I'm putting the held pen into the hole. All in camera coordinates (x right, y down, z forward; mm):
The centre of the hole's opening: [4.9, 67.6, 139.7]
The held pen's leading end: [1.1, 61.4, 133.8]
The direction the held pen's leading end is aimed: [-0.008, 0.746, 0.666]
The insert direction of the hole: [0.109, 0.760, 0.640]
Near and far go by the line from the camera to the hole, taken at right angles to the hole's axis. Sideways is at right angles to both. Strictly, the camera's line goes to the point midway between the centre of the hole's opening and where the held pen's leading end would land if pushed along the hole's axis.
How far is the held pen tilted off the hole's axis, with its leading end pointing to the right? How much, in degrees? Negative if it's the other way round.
-6.3
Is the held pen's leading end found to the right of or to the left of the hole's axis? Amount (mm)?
Left, 3 mm
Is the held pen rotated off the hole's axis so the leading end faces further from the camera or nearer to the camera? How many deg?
Further, 2.9°
